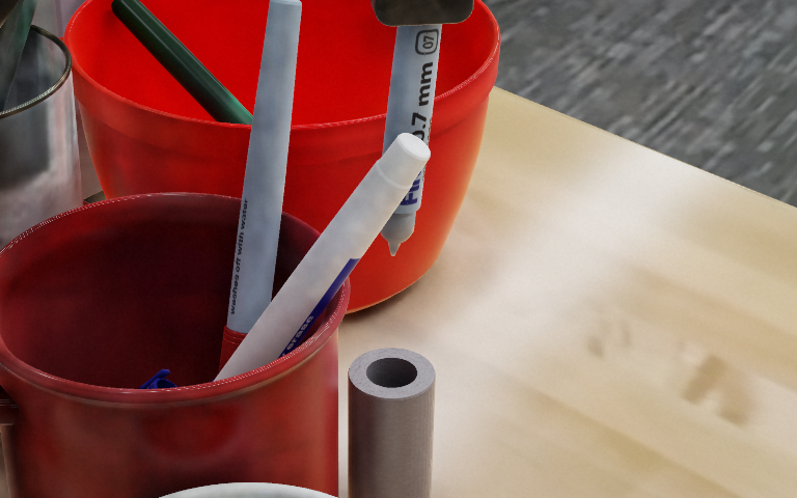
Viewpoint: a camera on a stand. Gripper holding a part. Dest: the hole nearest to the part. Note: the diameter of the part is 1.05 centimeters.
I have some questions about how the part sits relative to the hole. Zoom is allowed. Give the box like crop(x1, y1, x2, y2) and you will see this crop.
crop(260, 170, 520, 430)
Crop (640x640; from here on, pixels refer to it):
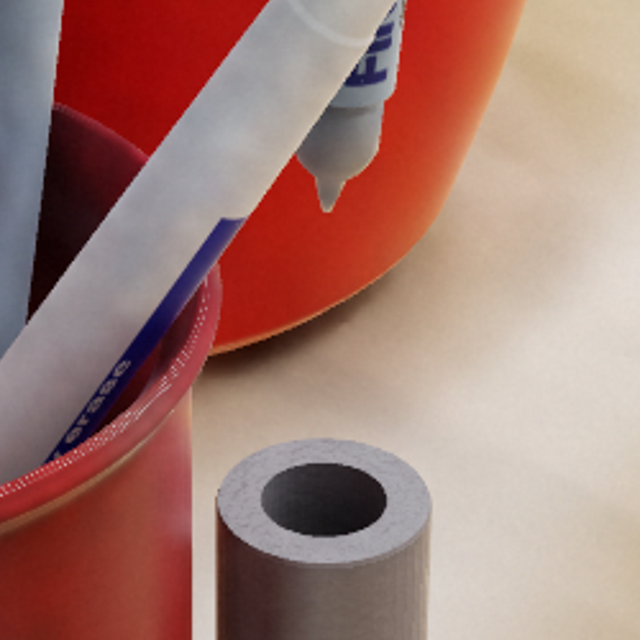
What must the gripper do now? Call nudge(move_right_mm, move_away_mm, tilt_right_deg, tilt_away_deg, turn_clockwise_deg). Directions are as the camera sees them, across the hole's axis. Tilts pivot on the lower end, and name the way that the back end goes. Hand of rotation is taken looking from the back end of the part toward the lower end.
nudge(0.3, -0.1, -5, 1, 0)
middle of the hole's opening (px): (323, 499)
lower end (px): (326, 209)
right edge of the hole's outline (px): (387, 500)
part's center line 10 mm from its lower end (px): (336, 123)
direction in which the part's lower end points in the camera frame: [-0.10, 0.84, 0.53]
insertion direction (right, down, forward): [-0.02, 0.85, 0.52]
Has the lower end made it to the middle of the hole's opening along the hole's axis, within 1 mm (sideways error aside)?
no
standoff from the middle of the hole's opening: 35.1 mm
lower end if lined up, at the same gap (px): (329, 210)
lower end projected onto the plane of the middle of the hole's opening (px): (321, 498)
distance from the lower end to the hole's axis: 0.3 mm
